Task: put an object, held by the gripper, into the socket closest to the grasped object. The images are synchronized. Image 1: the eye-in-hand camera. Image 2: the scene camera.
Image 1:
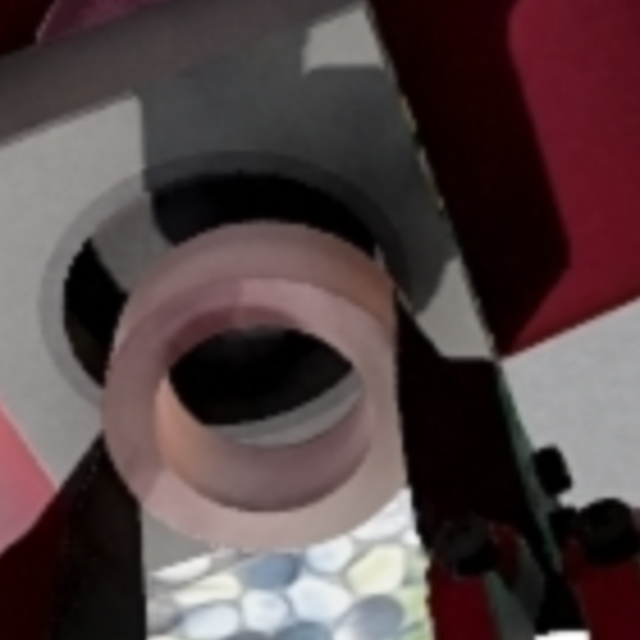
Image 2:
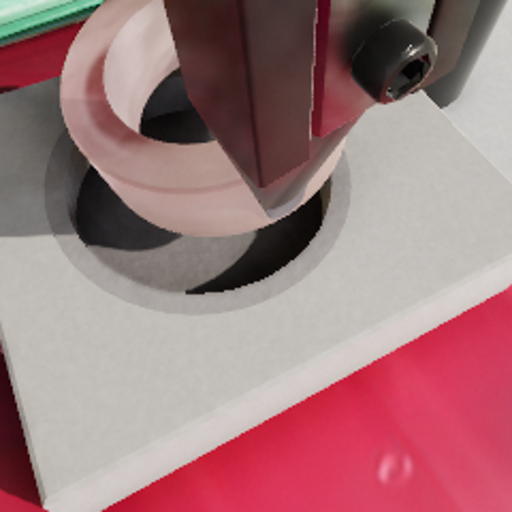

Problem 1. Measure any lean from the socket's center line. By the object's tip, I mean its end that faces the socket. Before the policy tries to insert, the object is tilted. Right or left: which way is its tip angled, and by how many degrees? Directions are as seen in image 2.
Right, 11 degrees
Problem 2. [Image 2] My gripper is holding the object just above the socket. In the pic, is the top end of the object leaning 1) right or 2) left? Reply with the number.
2
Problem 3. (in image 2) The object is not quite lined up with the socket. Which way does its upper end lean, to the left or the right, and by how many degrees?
To the left, 11°
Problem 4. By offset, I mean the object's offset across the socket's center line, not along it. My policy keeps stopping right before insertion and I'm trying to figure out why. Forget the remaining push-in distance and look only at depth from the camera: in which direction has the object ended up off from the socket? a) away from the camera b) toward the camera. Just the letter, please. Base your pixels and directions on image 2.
a
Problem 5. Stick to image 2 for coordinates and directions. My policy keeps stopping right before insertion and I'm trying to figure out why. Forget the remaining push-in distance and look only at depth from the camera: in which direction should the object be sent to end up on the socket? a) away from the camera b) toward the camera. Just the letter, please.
b
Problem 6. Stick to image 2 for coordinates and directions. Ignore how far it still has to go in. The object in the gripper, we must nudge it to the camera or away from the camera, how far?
To the camera, 5 mm.
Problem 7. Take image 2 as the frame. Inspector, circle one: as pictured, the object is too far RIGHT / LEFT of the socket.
Right
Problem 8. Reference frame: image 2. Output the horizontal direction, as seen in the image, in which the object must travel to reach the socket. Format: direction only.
left
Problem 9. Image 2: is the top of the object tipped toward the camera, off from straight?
yes
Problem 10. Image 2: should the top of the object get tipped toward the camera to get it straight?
no
